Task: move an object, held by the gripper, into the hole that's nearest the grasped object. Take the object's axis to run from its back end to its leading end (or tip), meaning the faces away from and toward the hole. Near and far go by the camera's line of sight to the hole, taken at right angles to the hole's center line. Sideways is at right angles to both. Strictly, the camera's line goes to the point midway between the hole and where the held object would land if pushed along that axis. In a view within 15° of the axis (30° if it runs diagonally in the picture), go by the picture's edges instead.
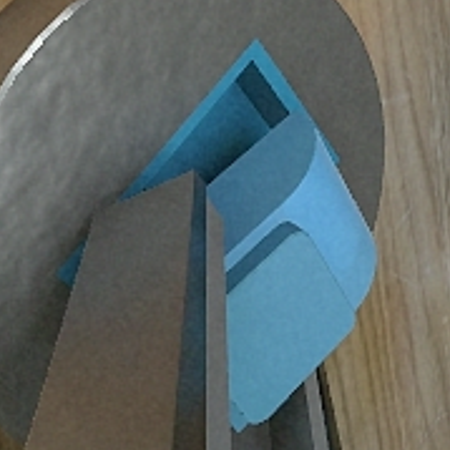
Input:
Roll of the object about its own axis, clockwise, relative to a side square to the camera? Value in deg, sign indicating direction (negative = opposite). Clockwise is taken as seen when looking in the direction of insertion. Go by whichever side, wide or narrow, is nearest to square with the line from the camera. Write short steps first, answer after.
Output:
Across its leading end, its midline runs from (153, 320) to (325, 162)
Square to the camera, that would run from (168, 334) to (314, 147)
So it's rolled about 12° clockwise
=> +12
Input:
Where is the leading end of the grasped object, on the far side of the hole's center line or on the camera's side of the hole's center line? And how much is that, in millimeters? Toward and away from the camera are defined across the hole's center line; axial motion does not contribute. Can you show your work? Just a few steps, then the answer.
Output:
Leading end at (244, 237), hole at (220, 208)
Gap along the axis ≈ 7.1 mm
Pushed straight in, it lands at (223, 225)
Its miss has a component of 10.7 px away from the camera
Scale that way ≈ 3.44 px/mm
Offset = 10.7 / 3.44 = 3.1 mm
=> Far side, 3.1 mm
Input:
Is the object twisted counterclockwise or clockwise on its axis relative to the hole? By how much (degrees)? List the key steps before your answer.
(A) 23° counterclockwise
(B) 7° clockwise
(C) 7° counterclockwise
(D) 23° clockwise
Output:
Across its leading end, its midline runs from (153, 320) to (325, 162)
Matched to the hole, that would run from (161, 328) to (319, 153)
So it's rolled about 7° clockwise
=> B
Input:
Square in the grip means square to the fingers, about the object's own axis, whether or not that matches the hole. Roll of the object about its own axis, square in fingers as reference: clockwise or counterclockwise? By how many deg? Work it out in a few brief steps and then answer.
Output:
Across its leading end, its midline runs from (153, 320) to (325, 162)
Square in the fingers, that would run from (154, 321) to (324, 161)
So it's rolled about 1° clockwise
=> Clockwise, 1°
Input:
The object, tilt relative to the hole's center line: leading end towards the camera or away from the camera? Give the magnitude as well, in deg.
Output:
Away, 5°
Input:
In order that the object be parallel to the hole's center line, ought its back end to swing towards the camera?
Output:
No
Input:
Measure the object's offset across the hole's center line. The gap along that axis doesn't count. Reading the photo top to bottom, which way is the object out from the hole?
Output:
Toward the bottom
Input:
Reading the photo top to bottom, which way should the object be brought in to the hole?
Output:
Toward the top
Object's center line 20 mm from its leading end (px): (300, 286)
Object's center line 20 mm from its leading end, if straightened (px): (313, 276)
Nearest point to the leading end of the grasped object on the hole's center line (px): (241, 219)
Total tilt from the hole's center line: 9°
